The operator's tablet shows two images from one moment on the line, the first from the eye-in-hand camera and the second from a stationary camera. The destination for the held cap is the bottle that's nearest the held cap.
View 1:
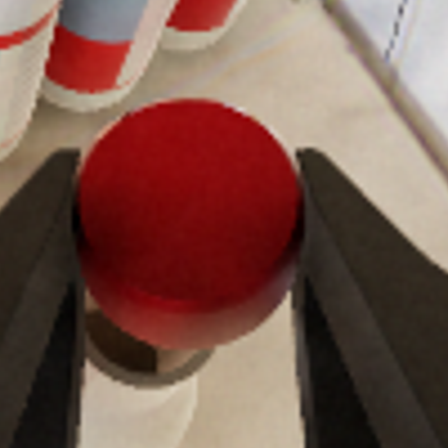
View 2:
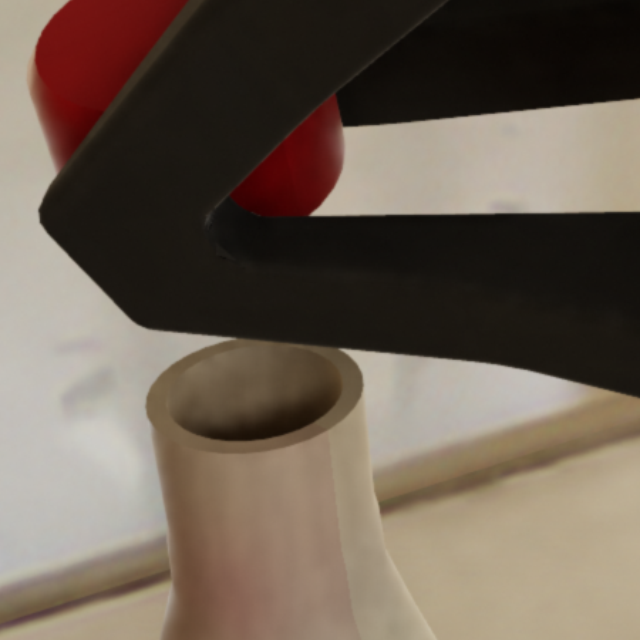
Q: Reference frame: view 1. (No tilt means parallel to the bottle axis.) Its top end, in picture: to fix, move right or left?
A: right
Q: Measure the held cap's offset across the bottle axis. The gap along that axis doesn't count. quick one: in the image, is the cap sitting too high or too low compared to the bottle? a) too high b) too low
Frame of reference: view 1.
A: a
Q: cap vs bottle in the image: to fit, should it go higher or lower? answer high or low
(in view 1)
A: low
